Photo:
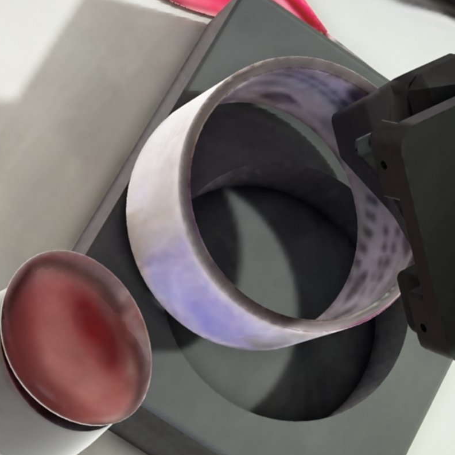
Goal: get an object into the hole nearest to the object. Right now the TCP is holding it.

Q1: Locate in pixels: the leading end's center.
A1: (249, 219)

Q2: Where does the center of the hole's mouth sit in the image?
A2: (288, 290)

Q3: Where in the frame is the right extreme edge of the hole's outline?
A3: (409, 301)

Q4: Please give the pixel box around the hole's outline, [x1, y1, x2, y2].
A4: [161, 162, 409, 421]

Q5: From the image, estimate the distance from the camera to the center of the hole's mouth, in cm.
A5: 61.6 cm

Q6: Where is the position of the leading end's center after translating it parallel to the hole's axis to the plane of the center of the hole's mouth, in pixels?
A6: (244, 223)

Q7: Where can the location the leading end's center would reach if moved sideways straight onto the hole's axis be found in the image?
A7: (293, 286)

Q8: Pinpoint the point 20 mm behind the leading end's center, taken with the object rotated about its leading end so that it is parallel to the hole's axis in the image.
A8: (273, 202)

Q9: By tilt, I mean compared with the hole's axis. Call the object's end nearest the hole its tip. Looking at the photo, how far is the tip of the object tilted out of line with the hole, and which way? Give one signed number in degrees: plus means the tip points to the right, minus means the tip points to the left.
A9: -3°

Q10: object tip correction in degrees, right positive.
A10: 3

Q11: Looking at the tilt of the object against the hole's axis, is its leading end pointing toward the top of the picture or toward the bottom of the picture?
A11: up

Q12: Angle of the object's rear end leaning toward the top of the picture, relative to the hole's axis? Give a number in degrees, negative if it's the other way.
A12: -4

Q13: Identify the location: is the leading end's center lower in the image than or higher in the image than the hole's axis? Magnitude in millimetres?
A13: 19.5 mm higher

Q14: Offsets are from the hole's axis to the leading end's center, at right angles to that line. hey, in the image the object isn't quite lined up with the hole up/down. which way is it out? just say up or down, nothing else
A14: up
